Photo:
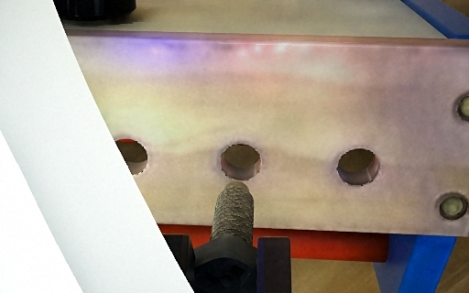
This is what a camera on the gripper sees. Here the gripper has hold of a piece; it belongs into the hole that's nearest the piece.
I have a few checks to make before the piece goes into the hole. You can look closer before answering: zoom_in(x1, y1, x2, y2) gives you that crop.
zoom_in(130, 113, 310, 293)
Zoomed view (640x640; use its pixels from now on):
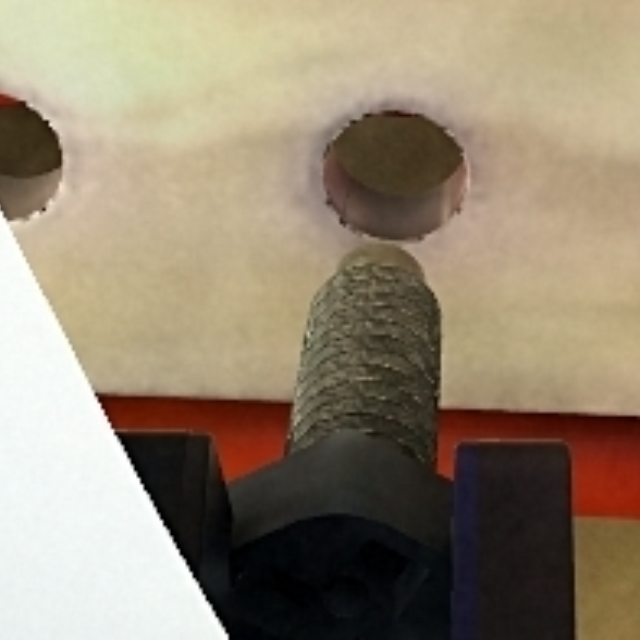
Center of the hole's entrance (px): [394, 178]
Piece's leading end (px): [379, 282]
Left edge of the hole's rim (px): [322, 169]
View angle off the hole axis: 26°
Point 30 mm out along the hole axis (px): [376, 331]
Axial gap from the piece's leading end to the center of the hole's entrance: 22.1 mm
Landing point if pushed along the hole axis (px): [392, 174]
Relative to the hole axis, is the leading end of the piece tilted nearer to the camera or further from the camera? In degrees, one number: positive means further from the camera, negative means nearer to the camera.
2
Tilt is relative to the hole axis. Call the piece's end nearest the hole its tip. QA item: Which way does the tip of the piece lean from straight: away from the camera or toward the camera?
The tip leans 2° away from the camera.
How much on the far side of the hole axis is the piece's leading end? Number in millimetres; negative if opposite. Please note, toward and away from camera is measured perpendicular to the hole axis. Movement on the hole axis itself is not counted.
-0.4
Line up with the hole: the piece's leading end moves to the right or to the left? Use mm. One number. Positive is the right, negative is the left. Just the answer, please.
0.2
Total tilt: 2°
